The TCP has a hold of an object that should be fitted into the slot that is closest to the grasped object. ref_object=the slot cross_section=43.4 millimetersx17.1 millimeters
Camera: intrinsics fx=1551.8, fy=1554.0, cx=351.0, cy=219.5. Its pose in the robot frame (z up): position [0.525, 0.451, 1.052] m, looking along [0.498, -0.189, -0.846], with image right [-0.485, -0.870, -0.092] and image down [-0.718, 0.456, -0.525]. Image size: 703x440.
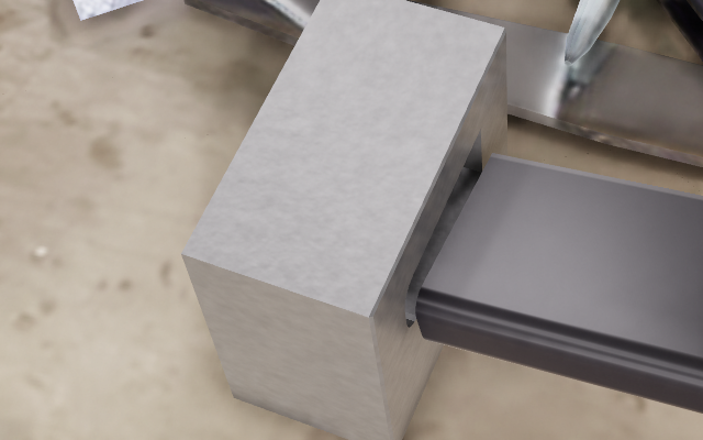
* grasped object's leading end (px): (460, 249)
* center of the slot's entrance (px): (444, 231)
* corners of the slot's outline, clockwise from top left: (480, 128), (482, 172), (408, 336), (403, 296)
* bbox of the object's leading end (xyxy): [416, 158, 503, 340]
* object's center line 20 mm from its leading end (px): (547, 270)
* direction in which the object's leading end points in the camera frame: [-0.87, -0.20, 0.44]
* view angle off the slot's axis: 77 degrees
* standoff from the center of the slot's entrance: 0.3 cm
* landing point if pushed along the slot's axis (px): (445, 245)
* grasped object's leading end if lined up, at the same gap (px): (459, 236)
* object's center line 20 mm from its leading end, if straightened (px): (549, 278)
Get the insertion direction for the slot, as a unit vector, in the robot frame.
[0.79, 0.61, 0.00]
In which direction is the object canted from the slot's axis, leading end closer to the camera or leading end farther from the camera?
farther
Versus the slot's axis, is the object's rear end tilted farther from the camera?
no
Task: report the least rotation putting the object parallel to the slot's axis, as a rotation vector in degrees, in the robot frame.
[7, -9, 1]
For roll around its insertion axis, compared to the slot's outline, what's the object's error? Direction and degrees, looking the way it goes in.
Clockwise 4°
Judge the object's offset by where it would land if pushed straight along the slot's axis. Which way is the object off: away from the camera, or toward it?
away
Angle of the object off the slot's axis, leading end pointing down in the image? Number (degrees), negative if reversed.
4
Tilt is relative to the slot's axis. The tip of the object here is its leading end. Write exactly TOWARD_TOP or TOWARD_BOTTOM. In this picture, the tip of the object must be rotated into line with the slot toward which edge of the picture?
TOWARD_TOP
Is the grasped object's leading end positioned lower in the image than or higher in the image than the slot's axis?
lower
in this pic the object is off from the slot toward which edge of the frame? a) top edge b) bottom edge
b
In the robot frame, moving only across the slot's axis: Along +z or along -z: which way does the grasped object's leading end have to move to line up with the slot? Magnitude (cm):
0.5 cm +z
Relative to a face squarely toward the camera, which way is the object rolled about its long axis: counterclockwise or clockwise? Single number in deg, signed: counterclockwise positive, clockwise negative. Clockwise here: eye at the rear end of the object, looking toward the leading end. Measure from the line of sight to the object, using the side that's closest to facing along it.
-34
